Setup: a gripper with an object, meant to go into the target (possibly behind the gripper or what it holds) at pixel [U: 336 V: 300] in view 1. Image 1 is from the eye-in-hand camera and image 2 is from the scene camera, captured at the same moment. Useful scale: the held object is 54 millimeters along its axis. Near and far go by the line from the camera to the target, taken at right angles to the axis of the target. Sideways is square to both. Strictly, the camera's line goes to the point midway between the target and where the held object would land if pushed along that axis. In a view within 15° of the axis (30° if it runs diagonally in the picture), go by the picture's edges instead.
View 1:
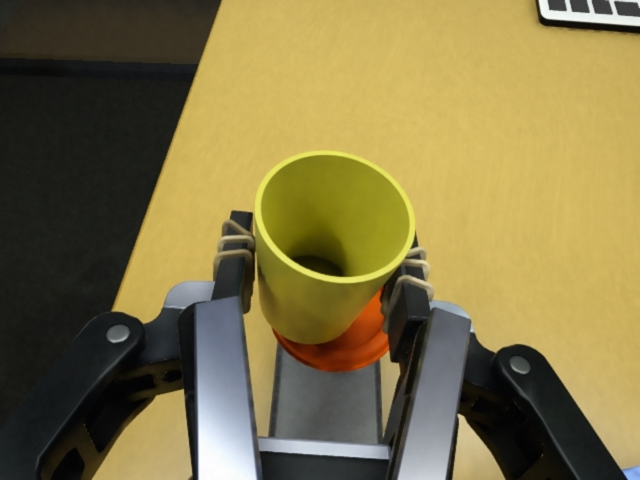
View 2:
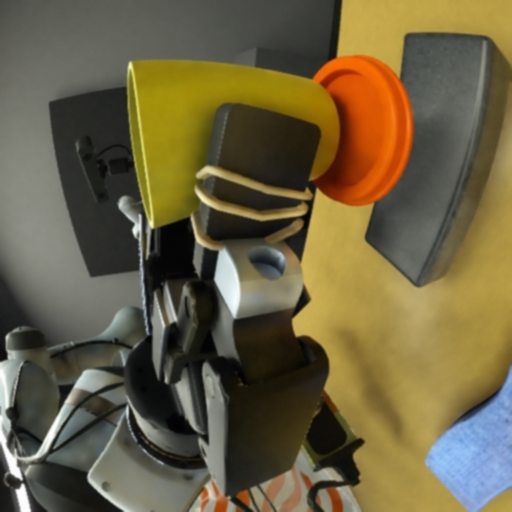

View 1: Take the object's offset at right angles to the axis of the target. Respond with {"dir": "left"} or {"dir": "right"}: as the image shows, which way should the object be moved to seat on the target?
{"dir": "right"}
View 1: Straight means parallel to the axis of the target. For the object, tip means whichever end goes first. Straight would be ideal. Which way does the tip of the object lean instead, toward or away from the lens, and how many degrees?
Away from the lens, 2°
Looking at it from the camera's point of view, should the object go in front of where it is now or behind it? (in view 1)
behind
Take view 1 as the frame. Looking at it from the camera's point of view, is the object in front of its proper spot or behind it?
front
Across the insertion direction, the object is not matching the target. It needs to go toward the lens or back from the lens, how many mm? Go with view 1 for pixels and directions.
Back from the lens, 2.6 mm.
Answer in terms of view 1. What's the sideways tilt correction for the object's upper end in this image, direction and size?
Left, 10°
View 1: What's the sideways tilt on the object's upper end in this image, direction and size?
Right, 10°
